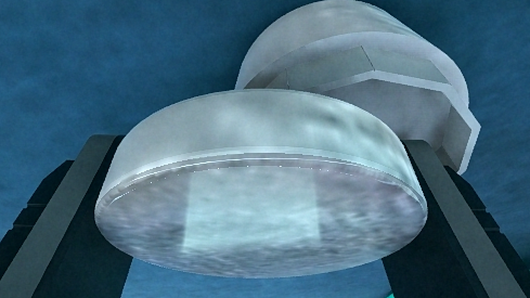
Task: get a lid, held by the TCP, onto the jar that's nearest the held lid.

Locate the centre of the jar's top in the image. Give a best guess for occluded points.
[345, 175]

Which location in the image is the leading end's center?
[260, 190]

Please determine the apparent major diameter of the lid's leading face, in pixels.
291

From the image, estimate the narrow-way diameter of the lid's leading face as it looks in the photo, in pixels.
152

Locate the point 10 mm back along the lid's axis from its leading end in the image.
[260, 237]

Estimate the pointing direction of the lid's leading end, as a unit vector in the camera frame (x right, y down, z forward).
[0.00, -0.81, 0.59]

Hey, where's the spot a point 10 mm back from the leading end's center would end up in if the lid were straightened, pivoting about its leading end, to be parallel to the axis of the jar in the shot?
[260, 234]

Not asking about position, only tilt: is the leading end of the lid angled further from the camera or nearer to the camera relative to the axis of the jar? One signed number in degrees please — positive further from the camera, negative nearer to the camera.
-7

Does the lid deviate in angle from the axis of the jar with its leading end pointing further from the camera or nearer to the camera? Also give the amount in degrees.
7° nearer

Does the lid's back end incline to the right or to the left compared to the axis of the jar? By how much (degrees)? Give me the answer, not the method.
1° left

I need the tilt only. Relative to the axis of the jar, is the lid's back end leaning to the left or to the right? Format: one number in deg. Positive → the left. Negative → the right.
1
